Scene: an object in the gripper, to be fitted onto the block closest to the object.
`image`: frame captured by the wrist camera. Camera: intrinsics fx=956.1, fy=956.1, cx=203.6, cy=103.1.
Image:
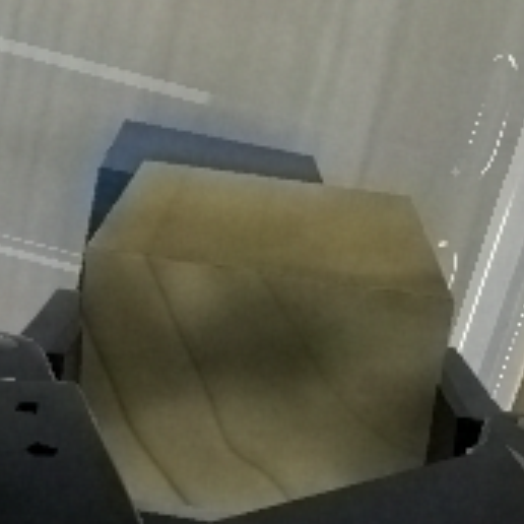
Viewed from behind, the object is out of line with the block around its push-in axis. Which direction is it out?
Counterclockwise

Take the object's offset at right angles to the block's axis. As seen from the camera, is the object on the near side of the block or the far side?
near

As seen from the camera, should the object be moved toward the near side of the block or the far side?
far

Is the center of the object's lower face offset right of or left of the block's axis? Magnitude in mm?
right, 13.4 mm

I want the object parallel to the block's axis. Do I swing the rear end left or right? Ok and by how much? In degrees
right, 4.0°
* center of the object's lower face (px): (259, 307)
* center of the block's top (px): (194, 301)
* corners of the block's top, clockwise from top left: (97, 165), (336, 212), (285, 430), (58, 386)
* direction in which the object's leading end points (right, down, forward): [0.10, -0.18, 0.98]
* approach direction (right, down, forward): [0.03, -0.19, 0.98]
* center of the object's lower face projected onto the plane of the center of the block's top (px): (256, 259)
